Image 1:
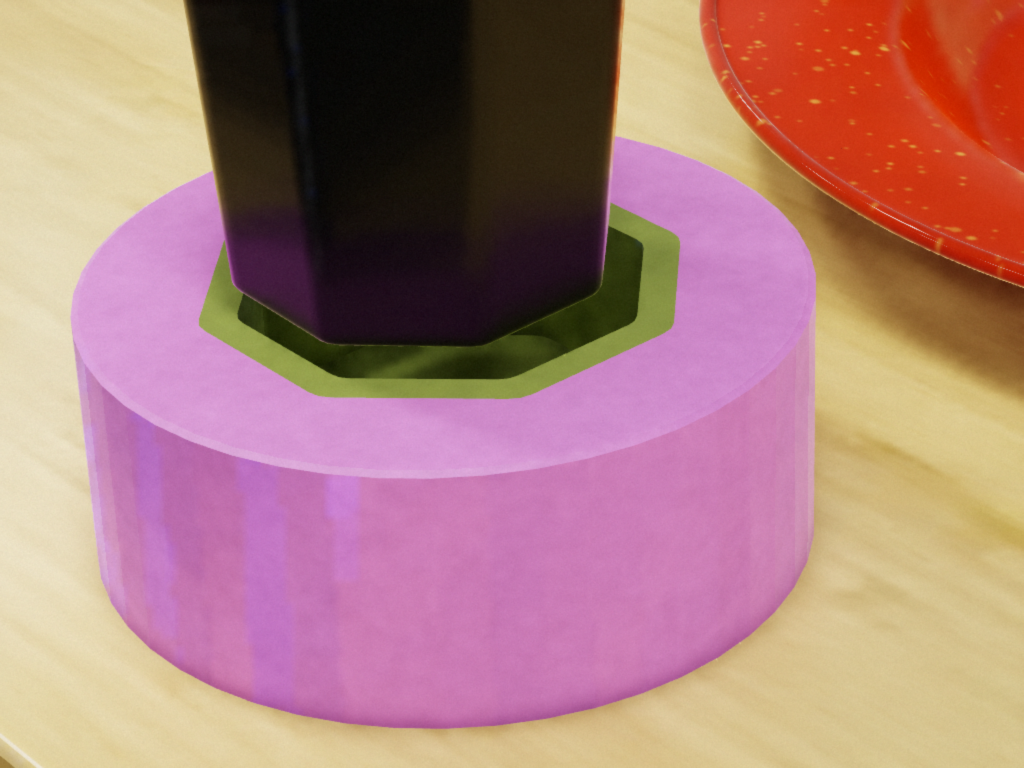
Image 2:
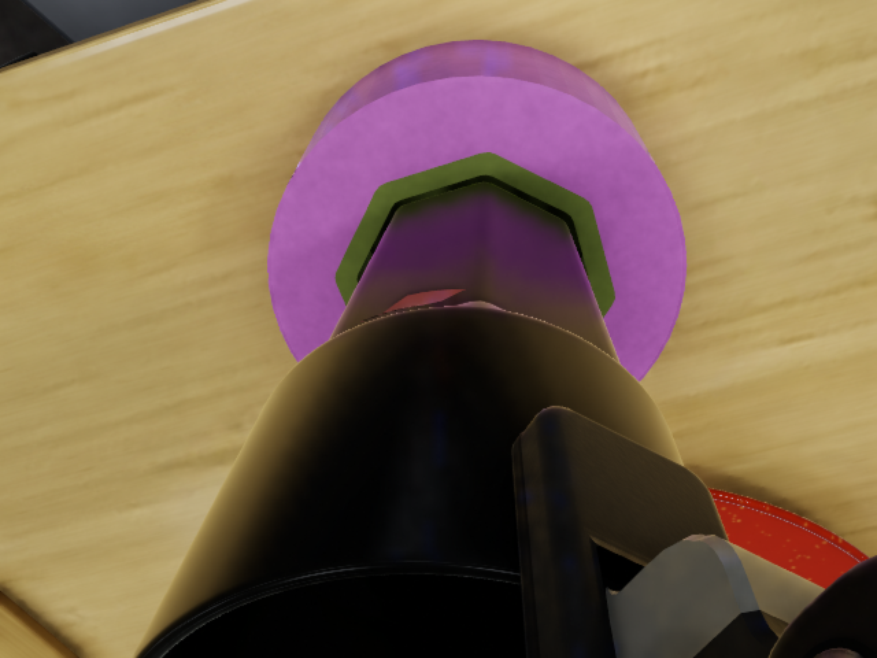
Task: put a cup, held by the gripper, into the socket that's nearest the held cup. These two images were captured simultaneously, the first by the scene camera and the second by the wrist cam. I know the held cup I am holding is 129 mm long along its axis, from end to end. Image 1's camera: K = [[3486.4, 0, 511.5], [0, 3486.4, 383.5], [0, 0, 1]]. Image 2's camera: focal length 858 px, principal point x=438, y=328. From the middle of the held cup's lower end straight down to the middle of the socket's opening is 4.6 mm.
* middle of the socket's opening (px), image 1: x=443, y=280
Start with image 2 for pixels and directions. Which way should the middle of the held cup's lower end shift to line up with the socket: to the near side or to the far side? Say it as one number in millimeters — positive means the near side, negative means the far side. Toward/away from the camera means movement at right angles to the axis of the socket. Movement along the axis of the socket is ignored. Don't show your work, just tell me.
-2.8
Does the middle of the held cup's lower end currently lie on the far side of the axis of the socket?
no
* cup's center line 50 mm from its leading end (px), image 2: x=467, y=404
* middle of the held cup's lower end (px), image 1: x=423, y=255
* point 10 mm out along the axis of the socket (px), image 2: x=475, y=307
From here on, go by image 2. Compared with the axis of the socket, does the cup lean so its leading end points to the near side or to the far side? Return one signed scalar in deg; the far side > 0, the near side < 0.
0
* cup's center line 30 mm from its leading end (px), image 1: x=414, y=59
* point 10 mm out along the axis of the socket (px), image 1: x=439, y=216
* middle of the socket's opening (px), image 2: x=475, y=288
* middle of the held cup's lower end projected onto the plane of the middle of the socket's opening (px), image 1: x=424, y=284
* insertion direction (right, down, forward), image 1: [0.04, 0.87, 0.50]
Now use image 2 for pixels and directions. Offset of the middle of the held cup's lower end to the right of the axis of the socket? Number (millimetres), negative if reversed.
0.0
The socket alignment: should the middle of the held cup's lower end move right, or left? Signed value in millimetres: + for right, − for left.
0.0
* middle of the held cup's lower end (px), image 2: x=474, y=286
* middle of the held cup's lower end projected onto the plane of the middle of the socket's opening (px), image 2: x=474, y=277
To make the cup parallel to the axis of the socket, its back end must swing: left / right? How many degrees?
right, 2°
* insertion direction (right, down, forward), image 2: [0.03, -0.50, 0.87]
